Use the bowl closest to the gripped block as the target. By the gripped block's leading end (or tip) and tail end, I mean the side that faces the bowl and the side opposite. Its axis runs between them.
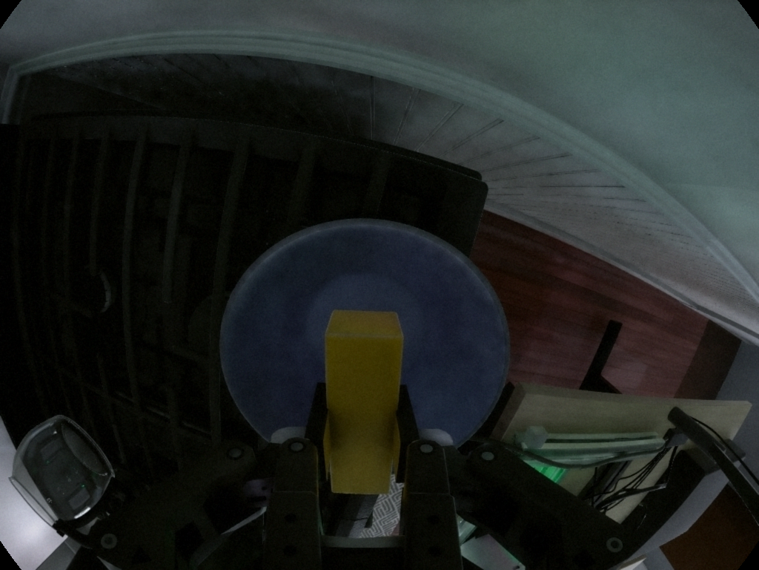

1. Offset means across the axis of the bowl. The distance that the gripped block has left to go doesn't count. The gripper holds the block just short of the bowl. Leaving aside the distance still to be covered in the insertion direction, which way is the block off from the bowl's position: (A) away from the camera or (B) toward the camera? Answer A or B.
B
